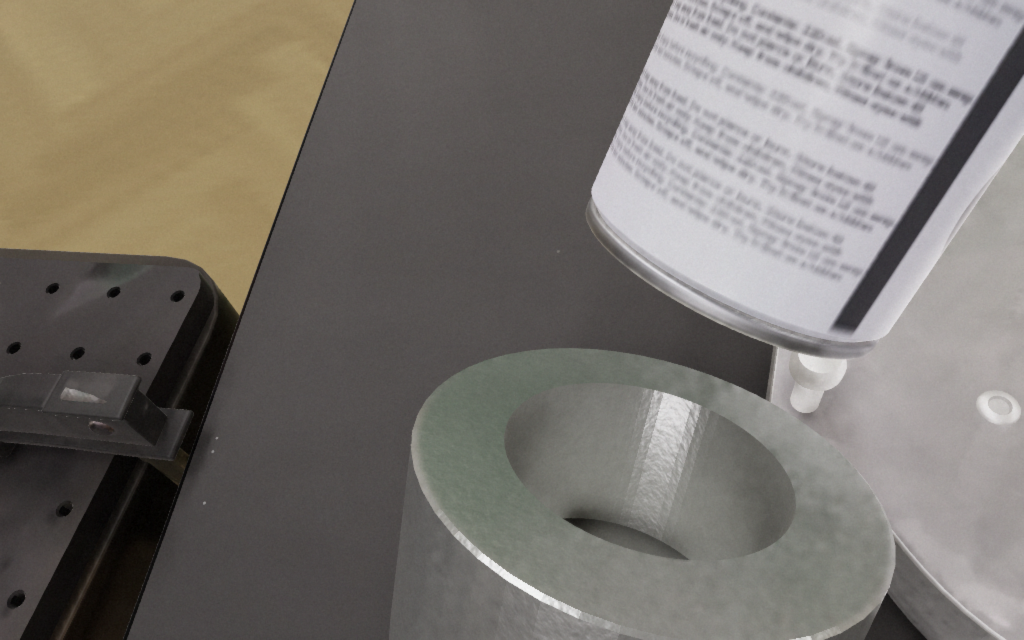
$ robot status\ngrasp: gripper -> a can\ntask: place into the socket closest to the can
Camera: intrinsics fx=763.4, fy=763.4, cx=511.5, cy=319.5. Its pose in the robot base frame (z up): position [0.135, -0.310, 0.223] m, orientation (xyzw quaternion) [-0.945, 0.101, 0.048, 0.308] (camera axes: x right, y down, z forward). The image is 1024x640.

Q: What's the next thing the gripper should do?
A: Tilt the can's back end 12.0° left, pivoting on its leading end. Move the can 4.2 mm left and 3.6 mm to the near side. Then guide it straight in.
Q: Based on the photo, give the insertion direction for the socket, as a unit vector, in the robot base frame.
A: [-0.36, -0.44, -0.82]
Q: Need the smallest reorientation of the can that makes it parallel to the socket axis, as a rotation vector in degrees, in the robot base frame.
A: [-3, -10, 7]
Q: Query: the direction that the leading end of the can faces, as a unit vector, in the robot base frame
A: [-0.54, -0.34, -0.77]
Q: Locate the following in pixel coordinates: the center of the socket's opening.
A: x=647, y=457
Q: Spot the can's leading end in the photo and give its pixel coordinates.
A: x=725, y=271
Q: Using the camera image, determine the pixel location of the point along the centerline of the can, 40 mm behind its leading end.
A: x=854, y=36
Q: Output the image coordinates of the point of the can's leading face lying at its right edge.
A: x=871, y=340
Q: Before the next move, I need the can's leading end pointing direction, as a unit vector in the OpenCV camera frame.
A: [-0.35, 0.83, 0.43]
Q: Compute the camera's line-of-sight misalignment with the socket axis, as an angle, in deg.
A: 57.9°
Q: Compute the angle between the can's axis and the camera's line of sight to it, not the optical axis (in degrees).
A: 74.4°
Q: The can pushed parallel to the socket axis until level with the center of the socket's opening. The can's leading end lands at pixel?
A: x=672, y=454
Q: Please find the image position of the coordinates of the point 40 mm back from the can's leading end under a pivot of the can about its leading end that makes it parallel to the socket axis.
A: x=798, y=20
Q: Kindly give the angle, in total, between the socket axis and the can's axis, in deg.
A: 12.1°
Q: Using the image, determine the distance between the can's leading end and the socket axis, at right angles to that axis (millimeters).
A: 5.5 mm
